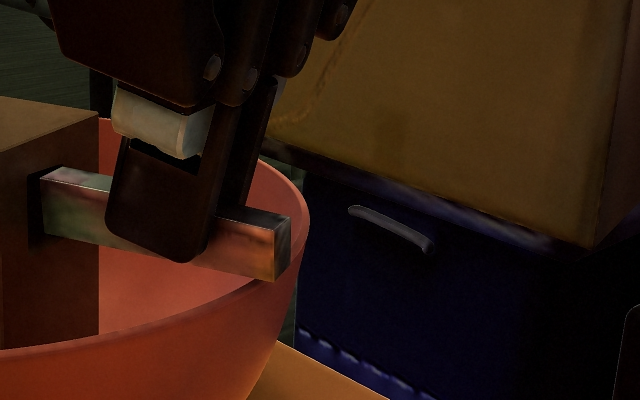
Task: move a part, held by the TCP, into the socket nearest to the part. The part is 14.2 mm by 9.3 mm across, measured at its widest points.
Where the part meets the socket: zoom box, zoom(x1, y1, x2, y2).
zoom(0, 30, 340, 370)
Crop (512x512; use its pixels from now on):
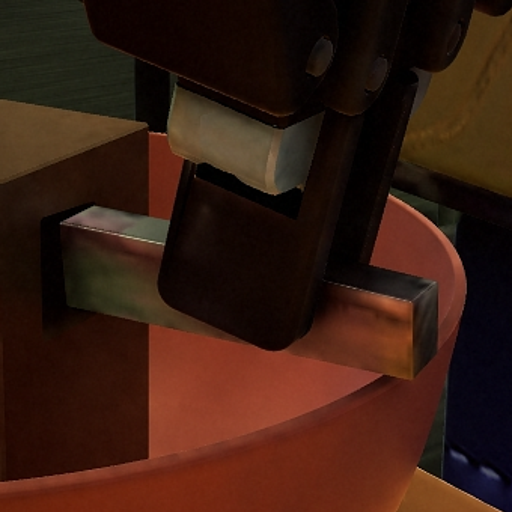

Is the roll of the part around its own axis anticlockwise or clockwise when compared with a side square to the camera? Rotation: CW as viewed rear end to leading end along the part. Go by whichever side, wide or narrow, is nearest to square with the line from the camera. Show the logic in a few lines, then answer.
Across its leading end, its midline runs from (75, 211) to (81, 294)
Square to the camera, that would run from (89, 208) to (68, 298)
So it's rolled about 30° anticlockwise
=> Anticlockwise

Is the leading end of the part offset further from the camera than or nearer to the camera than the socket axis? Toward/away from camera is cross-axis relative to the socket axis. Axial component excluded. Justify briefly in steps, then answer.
Leading end at (78, 253), socket at (70, 268)
Gap along the axis ≈ 1.9 mm
Pushed straight in, it lands at (67, 251)
Its miss has a component of 5.4 px nearer to the camera
Scale that way ≈ 3.57 px/mm
Offset = 5.4 / 3.57 = 1.5 mm
=> Nearer

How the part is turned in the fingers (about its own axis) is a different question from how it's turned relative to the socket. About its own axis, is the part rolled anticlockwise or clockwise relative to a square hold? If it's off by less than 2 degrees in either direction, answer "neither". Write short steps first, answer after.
Across its leading end, its midline runs from (75, 211) to (81, 294)
Square in the fingers, that would run from (77, 209) to (79, 296)
So it's rolled about 5° anticlockwise
=> Anticlockwise

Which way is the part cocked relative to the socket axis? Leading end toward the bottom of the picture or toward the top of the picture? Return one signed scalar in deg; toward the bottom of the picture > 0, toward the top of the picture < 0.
-1

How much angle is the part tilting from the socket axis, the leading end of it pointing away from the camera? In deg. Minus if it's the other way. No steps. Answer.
0

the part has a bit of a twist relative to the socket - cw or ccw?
ccw

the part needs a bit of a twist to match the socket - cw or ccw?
cw
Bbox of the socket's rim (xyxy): [40, 194, 97, 344]
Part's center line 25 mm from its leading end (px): (223, 284)
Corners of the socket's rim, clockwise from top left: (40, 219), (96, 194), (97, 313), (42, 344)
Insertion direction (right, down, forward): [-0.93, -0.17, 0.31]
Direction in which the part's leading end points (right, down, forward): [-0.93, -0.19, 0.32]
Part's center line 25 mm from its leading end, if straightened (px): (225, 281)
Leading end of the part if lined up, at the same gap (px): (80, 270)
